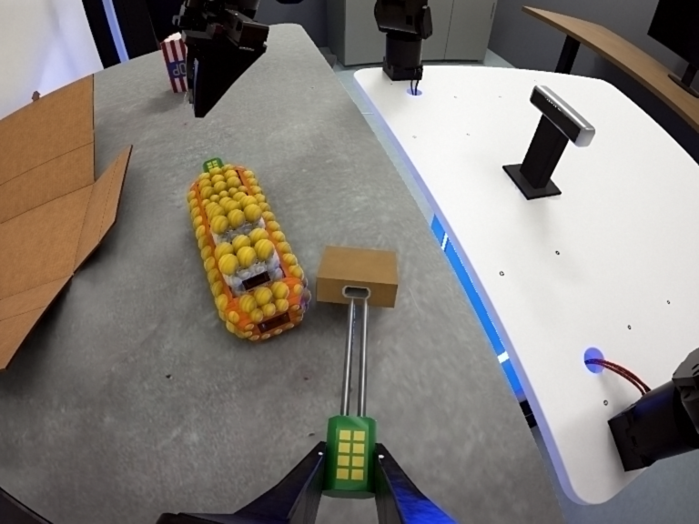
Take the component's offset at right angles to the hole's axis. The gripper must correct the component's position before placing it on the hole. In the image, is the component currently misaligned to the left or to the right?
To the right
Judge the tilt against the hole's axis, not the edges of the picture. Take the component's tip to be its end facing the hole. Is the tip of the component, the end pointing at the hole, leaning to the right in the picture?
No
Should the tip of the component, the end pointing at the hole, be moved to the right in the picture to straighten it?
Yes
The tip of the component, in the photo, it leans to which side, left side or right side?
left
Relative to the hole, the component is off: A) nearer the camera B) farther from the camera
A
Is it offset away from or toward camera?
Toward
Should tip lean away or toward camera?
away
